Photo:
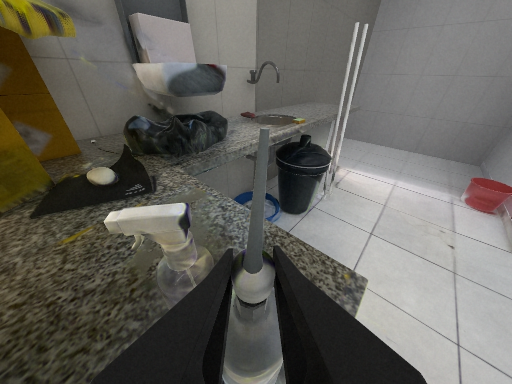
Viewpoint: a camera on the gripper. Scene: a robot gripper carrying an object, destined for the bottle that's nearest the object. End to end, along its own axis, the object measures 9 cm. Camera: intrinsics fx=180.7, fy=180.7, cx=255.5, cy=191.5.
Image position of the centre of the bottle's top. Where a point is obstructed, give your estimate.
(252, 292)
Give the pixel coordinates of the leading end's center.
(253, 280)
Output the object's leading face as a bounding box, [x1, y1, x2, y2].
[232, 261, 273, 303]
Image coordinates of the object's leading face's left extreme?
(232, 280)
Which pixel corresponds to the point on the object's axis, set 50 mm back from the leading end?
(253, 235)
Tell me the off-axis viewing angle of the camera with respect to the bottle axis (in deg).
27 degrees
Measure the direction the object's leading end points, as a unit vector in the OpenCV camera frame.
[-0.01, 0.72, 0.69]
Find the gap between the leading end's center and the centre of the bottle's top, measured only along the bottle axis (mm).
4.0 mm
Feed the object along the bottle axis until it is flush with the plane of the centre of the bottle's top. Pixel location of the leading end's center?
(252, 284)
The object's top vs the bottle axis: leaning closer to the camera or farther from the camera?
closer
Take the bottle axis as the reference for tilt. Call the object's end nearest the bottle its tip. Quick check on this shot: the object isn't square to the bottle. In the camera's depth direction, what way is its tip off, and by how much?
Away from the camera, 10°
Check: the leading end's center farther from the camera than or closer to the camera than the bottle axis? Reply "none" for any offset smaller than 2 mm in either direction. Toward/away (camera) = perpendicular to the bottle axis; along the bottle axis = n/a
farther
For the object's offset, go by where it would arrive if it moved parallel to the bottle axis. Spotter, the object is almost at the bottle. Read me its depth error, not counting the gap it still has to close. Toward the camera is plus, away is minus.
-5.0 mm
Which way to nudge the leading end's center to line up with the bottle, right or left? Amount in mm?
left, 0.3 mm
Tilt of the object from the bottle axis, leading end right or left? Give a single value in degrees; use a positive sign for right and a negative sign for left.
1
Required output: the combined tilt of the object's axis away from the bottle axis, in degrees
10 degrees
